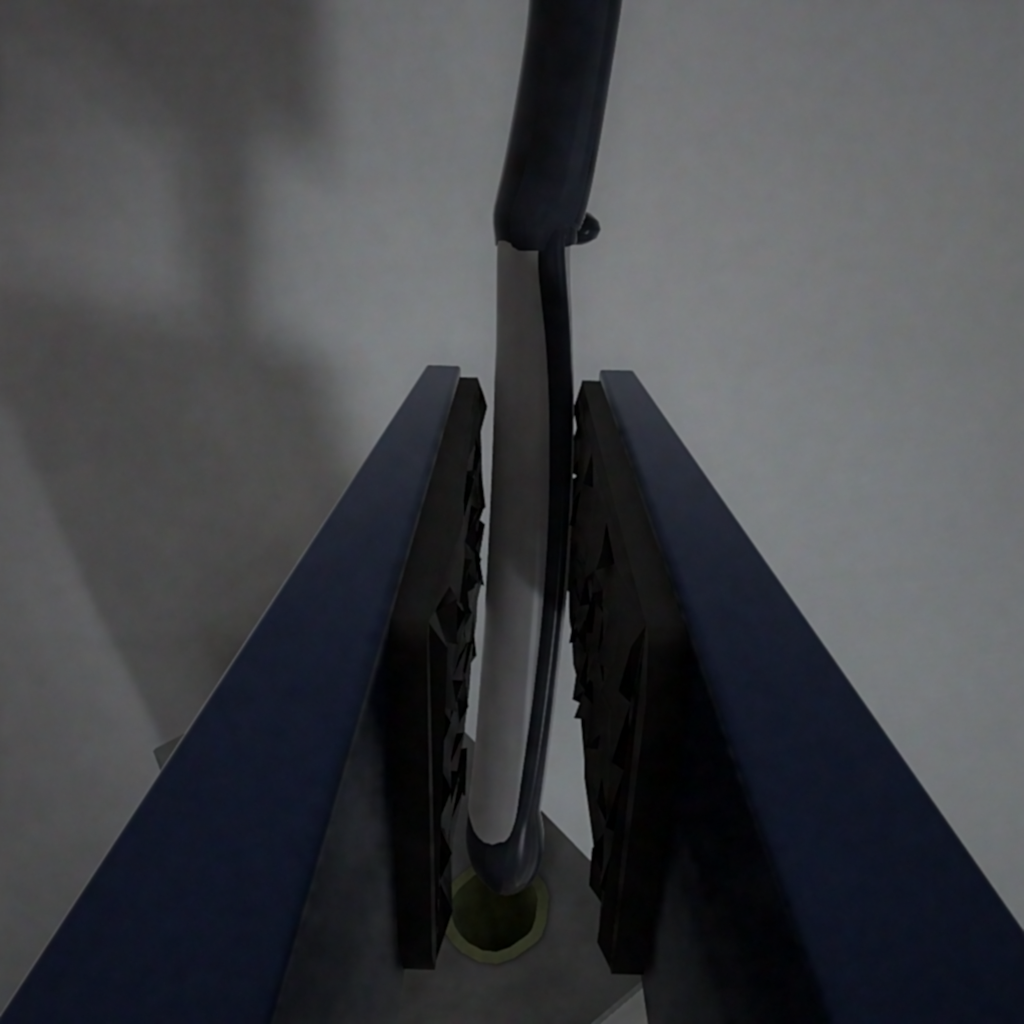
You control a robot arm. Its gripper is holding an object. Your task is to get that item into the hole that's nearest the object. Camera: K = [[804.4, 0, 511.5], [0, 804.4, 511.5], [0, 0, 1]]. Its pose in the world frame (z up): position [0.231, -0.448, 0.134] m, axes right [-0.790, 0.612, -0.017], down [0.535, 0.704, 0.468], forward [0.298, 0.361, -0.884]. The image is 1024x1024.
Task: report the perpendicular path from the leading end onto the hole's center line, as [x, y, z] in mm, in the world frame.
[2.1, -1.1, 0.0]
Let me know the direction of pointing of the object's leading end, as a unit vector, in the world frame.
[0.65, 0.76, 0.06]
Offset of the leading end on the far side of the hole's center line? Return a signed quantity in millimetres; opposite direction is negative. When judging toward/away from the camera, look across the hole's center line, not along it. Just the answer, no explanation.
-0.6
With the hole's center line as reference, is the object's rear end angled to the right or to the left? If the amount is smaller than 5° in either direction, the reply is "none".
Right
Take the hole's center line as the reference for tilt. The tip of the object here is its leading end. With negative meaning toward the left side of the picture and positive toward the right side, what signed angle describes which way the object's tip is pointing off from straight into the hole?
-12.6°
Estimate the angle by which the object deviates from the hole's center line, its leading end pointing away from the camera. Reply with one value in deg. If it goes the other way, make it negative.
-0.4
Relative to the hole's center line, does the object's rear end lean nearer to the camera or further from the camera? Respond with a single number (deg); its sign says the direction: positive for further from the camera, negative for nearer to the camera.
+0.4
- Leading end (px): [502, 871]
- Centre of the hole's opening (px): [494, 908]
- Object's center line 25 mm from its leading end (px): [511, 721]
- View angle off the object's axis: 41.6°
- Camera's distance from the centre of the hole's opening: 12.4 cm
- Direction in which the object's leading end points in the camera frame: [-0.05, 0.91, 0.41]
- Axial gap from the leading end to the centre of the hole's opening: 7.2 mm
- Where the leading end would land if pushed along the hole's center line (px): [511, 906]
